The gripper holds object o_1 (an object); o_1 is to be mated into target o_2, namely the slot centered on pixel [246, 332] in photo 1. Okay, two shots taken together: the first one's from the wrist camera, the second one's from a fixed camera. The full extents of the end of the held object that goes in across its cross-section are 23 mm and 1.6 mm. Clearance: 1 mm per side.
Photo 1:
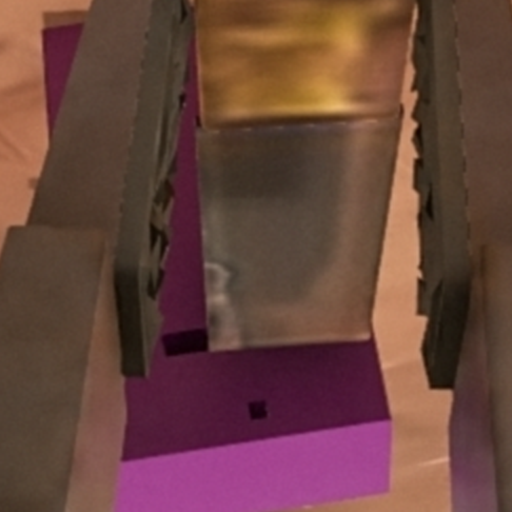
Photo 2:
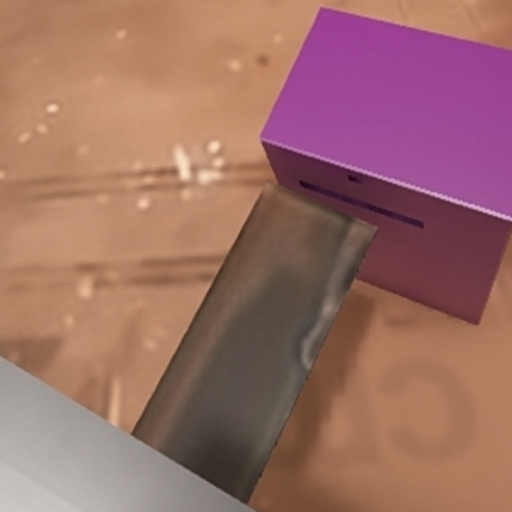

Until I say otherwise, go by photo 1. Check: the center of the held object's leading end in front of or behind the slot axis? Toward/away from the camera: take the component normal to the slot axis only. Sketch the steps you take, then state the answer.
Photo 1: leading end at (289, 340), slot at (246, 332)
Photo 2: leading end at (321, 203), slot at (359, 203)
Let g be the gap along the axis, d the offset away from photo 1's camera, and s the offset to the right in photo 1
s ≈ 6.0 mm
In photo 1 it looks -2.0 mm out along the axis: 0.41 g + 0.91 d - 0.03 s = -2.0
In photo 2 it looks 2.8 mm out along the axis: 0.95 g + 0.31 d + 0.05 s = 2.8
Solving: g = 3.9 mm, d = -3.7 mm
=> In front
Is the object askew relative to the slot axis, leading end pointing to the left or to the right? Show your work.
Leading end at (289, 340)
50 mm back along its center line: (297, 170)
If it were straight, that would be at (272, 164)
The difference has a component of 23.4 px to the right
At about 8.61 px/mm, that's 23.4 / 8.61 = 2.7 mm
Its rear end leans asin(2.7 / 50) = 3° that way, so its leading end points to the left
=> Left
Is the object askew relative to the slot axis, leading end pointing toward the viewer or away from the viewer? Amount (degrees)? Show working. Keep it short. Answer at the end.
If it were straight, the object would be seen about 24° from end-on
It's seen about 23° from end-on
Its rear end leans 24 - 23 = 1° toward the viewer, so its leading end points away from the viewer
=> Away, 1°
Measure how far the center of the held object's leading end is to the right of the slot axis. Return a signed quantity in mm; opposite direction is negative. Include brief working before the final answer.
Leading end at (289, 340), slot at (246, 332)
Gap along the axis ≈ 3.9 mm
Pushed straight in, it lands at (290, 351)
Its miss has a component of 41.0 px to the right
Scale that way ≈ 6.86 px/mm
Offset = 41.0 / 6.86 = 6.0 mm
=> +6.0
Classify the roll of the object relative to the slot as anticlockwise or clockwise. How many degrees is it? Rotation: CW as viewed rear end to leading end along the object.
Clockwise, 4°
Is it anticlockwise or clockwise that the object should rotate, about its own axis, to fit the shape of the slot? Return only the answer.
Anticlockwise
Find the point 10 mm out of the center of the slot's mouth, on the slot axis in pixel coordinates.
(242, 303)
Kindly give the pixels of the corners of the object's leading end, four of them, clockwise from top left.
(210, 341), (366, 329), (367, 340), (211, 351)
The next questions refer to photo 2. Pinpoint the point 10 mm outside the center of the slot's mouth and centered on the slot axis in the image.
(340, 249)
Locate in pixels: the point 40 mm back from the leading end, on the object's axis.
(223, 397)
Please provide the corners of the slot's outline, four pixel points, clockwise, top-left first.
(298, 179), (423, 222), (423, 228), (300, 186)
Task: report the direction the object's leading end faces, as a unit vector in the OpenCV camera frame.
[0.48, -0.82, 0.30]
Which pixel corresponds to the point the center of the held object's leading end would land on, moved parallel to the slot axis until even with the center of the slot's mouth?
(328, 186)
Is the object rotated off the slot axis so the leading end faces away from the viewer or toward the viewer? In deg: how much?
Away, 1°
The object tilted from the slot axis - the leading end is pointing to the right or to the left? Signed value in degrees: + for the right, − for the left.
+3
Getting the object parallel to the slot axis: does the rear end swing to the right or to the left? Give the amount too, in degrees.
Right, 3°
